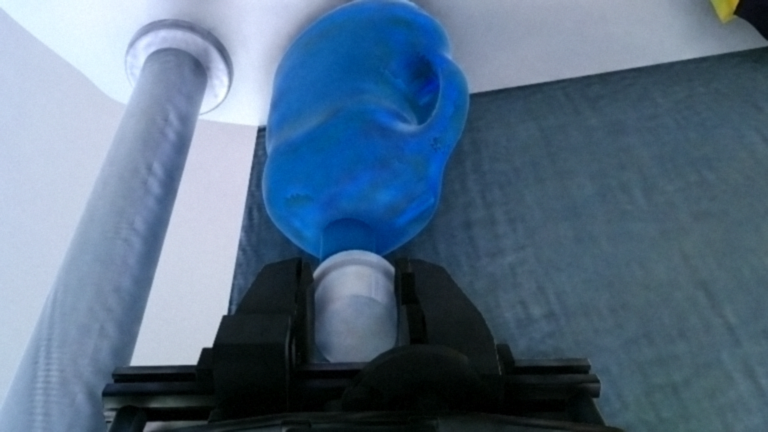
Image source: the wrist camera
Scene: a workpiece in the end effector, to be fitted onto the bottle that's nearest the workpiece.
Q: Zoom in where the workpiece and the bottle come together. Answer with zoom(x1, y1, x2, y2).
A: zoom(230, 210, 450, 430)
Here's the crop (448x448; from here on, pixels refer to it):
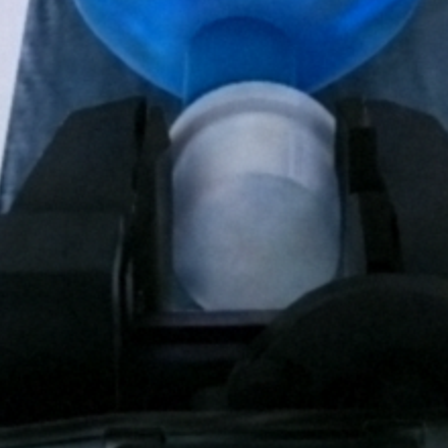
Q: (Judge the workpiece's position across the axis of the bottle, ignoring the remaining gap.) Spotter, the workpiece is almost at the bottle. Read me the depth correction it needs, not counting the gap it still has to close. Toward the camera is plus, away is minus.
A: +1.5 mm
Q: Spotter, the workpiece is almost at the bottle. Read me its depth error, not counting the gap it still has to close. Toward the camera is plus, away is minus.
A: -1.5 mm
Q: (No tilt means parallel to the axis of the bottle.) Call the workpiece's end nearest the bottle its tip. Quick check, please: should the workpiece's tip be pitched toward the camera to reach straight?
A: Yes
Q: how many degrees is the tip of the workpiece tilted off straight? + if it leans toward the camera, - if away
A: -25°
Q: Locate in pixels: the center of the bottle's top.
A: [238, 119]
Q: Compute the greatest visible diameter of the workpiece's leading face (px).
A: 193 px
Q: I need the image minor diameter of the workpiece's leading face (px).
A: 176 px
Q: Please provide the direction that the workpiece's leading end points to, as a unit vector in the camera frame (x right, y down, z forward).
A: [-0.03, -0.30, 0.95]
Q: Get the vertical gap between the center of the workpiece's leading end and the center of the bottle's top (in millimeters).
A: 7.7 mm
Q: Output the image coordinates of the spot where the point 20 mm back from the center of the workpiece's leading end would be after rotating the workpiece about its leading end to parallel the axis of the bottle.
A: [254, 294]
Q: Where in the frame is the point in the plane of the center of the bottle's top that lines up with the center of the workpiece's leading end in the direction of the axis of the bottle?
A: [256, 127]
